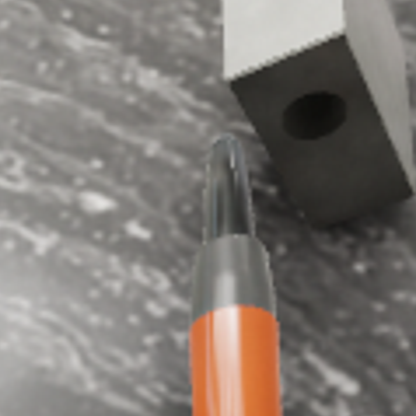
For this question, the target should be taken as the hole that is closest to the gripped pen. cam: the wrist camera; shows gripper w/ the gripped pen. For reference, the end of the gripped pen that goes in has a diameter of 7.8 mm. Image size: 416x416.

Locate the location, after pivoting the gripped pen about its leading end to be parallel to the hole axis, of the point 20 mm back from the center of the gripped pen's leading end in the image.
(228, 241)

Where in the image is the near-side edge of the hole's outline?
(314, 92)

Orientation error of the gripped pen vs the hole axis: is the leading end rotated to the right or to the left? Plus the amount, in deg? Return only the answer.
0 deg

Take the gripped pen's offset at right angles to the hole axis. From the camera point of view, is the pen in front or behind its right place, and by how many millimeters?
In front, 6.3 mm

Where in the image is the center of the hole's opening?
(314, 116)

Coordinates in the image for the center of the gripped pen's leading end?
(225, 136)

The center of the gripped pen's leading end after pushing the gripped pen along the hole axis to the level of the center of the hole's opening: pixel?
(223, 103)

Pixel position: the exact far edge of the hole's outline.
(314, 139)

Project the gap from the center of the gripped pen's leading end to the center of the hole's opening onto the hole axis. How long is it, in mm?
6.6 mm

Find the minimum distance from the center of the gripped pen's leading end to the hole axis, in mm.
15.8
